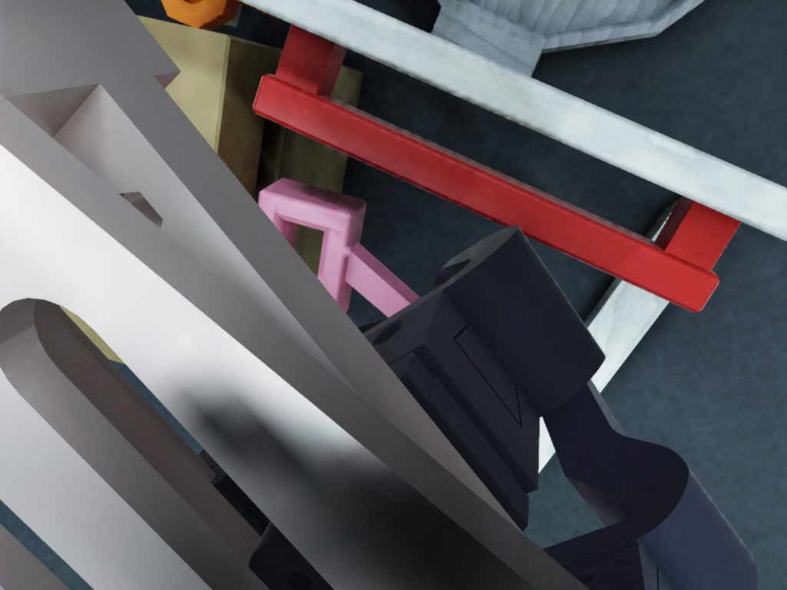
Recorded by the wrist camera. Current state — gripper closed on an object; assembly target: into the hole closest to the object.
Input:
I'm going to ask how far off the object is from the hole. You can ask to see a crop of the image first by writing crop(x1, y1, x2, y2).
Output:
crop(60, 10, 510, 460)
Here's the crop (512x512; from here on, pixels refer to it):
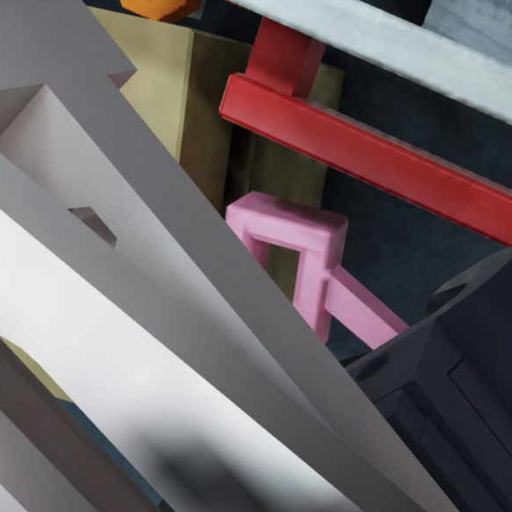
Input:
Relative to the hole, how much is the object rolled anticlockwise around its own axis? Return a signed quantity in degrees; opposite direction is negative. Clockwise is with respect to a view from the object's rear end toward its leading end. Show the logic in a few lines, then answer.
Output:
Across its leading end, its midline runs from (225, 325) to (238, 195)
Matched to the hole, that would run from (220, 329) to (242, 193)
So it's rolled about 9° anticlockwise
Answer: 9
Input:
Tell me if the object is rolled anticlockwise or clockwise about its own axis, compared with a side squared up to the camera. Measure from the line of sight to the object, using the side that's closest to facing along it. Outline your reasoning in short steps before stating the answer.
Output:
Across its leading end, its midline runs from (225, 325) to (238, 195)
Square to the camera, that would run from (212, 332) to (251, 194)
So it's rolled about 26° anticlockwise
Answer: anticlockwise
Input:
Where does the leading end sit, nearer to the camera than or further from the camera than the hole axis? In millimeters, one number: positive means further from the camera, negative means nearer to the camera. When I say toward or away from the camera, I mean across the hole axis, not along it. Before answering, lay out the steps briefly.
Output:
Leading end at (231, 263), hole at (236, 192)
Gap along the axis ≈ 4.4 mm
Pushed straight in, it lands at (212, 258)
Its miss has a component of 7.7 px nearer to the camera
Scale that way ≈ 1.89 px/mm
Offset = 7.7 / 1.89 = 4.1 mm
Answer: -4.1
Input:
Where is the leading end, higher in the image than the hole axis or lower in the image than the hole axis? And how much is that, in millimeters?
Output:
lower, 14.9 mm
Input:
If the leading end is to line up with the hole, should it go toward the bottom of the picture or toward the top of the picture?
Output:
up
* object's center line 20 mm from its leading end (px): (321, 289)
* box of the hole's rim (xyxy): [213, 118, 258, 266]
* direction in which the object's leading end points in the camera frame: [-0.95, -0.28, 0.14]
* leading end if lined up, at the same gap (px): (255, 197)
